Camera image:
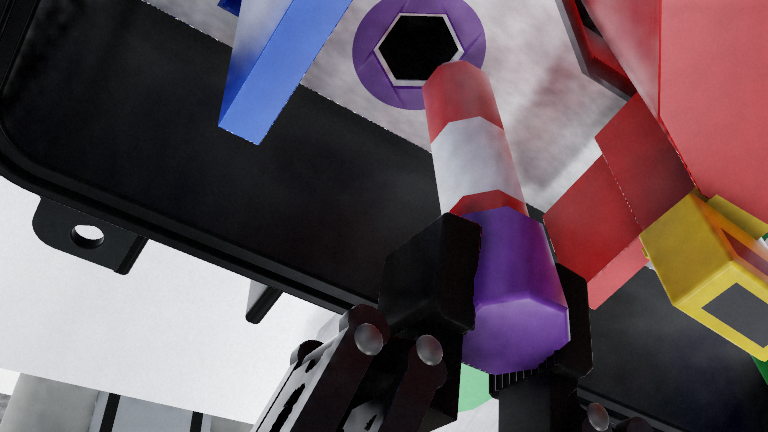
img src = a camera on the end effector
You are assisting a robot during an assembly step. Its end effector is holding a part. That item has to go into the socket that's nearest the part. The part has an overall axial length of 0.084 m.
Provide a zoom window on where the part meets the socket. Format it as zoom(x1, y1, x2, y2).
zoom(350, 0, 630, 280)
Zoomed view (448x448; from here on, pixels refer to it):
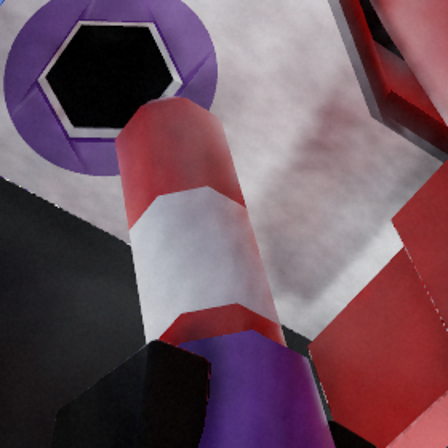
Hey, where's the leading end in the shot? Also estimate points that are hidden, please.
(163, 116)
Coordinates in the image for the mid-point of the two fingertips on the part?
(218, 436)
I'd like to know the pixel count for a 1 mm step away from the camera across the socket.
5.9
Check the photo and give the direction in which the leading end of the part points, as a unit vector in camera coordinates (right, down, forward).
[-0.04, -0.65, 0.76]
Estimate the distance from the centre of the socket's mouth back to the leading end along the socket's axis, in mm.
5.7 mm
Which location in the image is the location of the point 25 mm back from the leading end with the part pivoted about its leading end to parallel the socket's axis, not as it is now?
(188, 205)
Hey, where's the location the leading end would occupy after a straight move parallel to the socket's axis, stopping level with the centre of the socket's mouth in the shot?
(158, 98)
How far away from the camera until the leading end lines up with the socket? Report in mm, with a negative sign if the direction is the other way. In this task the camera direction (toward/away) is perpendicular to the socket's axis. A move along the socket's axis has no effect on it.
-4.7
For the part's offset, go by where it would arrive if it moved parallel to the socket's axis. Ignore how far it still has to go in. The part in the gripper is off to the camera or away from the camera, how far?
Away from the camera, 4.7 mm.
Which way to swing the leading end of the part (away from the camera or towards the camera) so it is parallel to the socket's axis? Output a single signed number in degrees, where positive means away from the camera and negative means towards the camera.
1
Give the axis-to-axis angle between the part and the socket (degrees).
2°
